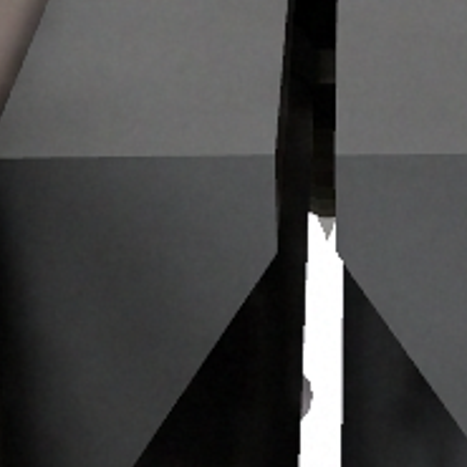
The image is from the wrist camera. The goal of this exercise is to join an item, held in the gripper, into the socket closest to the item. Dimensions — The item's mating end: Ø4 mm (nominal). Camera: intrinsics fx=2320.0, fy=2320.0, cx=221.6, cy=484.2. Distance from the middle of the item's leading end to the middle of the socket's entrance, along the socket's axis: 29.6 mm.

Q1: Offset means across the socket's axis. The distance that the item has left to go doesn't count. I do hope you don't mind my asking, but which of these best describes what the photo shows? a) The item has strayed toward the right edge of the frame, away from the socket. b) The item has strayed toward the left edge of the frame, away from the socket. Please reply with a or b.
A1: a

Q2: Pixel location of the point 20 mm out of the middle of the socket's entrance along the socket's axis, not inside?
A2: [267, 303]

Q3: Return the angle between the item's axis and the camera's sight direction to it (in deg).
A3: 24

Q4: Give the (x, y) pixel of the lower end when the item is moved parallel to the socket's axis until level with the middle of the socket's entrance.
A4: [330, 390]

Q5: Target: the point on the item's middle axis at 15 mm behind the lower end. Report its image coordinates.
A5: [325, 125]

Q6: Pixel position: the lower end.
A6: [327, 242]

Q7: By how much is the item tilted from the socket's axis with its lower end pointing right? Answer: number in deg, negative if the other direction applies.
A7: 0

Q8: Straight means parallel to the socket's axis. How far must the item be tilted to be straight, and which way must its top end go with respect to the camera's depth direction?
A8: 4 degrees, top end toward the camera

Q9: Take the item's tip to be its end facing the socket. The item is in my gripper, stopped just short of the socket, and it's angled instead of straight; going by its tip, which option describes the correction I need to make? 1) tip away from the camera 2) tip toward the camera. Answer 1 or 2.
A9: 1

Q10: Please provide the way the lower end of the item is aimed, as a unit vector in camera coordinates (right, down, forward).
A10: [0.05, 0.32, 0.95]
